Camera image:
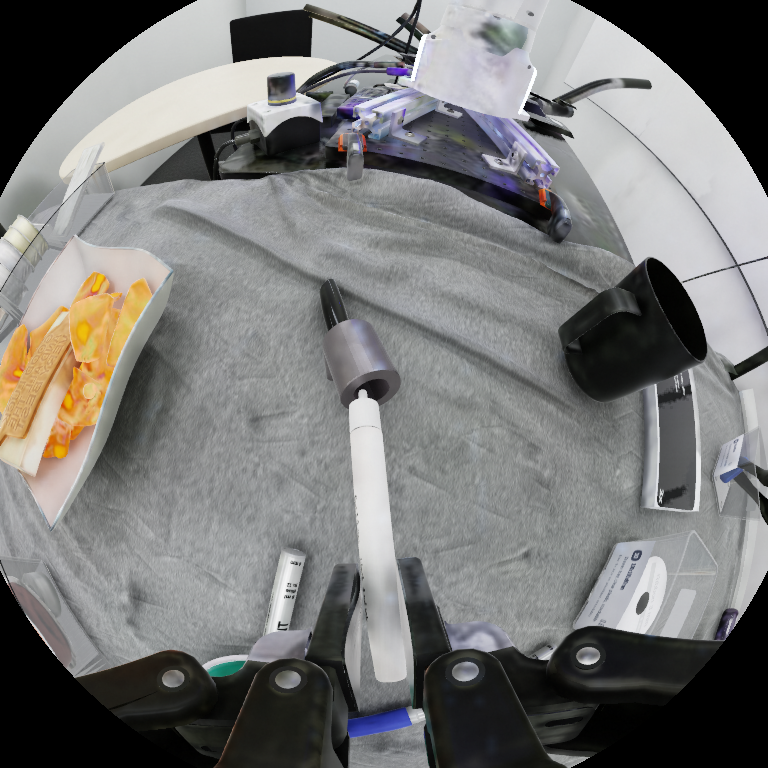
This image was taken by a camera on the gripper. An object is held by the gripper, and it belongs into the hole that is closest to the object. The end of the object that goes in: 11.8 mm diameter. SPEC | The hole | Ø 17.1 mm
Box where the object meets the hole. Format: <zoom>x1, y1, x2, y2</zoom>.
<zoom>280, 340, 420, 480</zoom>
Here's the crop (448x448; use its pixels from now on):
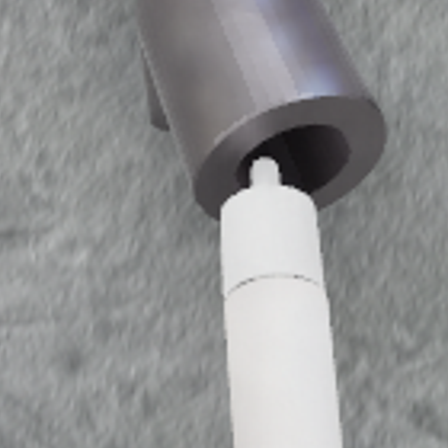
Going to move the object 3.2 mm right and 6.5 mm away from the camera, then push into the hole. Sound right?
No. Tilt the object's tail end 13.9° right and 6.9° away from the camera, pivoting on its leading end. Then make that move, and push it straight in.
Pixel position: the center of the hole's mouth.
[293, 166]
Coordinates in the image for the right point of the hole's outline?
[350, 141]
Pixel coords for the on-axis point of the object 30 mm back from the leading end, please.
[280, 366]
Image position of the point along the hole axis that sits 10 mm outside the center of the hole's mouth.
[318, 224]
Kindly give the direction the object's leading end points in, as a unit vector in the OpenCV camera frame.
[-0.10, -0.76, 0.65]
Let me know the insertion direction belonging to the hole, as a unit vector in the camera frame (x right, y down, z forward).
[-0.36, -0.75, 0.56]
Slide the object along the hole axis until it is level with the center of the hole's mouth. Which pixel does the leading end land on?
[260, 150]
